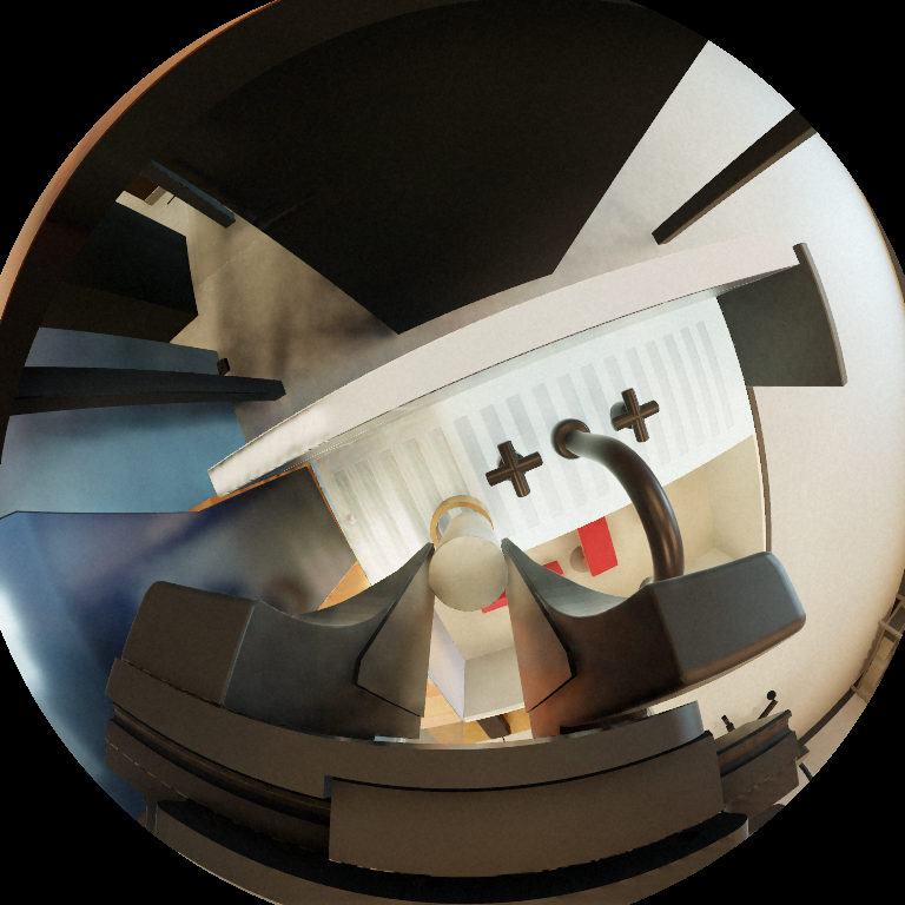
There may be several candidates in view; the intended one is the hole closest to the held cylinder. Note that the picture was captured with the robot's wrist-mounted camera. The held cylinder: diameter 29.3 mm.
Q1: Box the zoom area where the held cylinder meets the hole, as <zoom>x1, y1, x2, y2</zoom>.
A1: <zoom>360, 450, 610, 700</zoom>
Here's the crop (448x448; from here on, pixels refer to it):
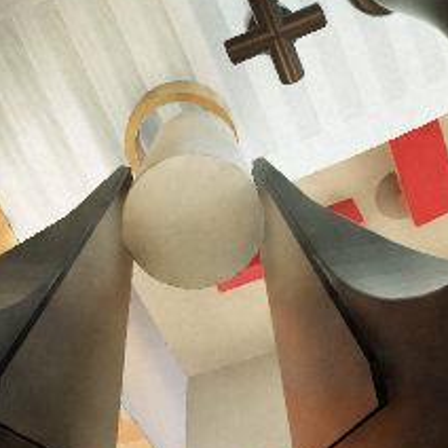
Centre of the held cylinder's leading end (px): (195, 152)
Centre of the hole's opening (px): (181, 146)
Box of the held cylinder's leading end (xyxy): [153, 110, 237, 193]
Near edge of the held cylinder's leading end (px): (196, 110)
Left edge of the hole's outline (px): (135, 144)
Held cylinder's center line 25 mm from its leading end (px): (195, 165)
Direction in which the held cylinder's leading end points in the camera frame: [0.05, 0.08, 1.00]
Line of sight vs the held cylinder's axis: 10°
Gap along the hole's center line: 0.0044 m
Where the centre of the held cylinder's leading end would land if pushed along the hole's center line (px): (195, 147)
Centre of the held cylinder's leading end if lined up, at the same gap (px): (181, 150)
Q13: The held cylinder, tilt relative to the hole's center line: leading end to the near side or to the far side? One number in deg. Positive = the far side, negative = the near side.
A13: 13
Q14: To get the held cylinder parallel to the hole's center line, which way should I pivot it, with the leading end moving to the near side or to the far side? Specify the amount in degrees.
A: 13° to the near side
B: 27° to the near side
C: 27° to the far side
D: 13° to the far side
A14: A
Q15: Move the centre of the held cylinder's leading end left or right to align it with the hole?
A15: Left
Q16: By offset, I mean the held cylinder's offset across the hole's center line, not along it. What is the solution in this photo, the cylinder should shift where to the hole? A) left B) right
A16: A
